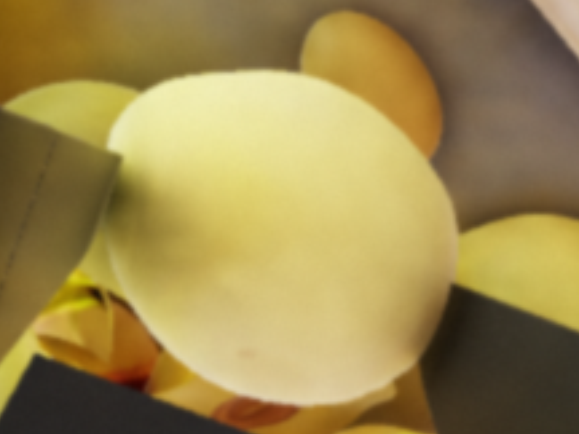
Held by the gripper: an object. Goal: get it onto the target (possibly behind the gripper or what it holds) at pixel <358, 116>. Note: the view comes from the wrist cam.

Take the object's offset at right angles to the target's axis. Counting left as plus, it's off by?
5.5 mm
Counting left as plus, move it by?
-5.5 mm
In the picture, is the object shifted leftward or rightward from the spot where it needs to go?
It's shifted leftward.
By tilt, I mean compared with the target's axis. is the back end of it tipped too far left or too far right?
right
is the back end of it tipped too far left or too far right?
right
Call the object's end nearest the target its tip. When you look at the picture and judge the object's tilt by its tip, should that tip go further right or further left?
The tip should go further right.
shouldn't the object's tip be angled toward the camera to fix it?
no
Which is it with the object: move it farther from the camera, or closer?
Move it closer to the camera, 7.1 mm.
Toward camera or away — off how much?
7.1 mm away from the camera.
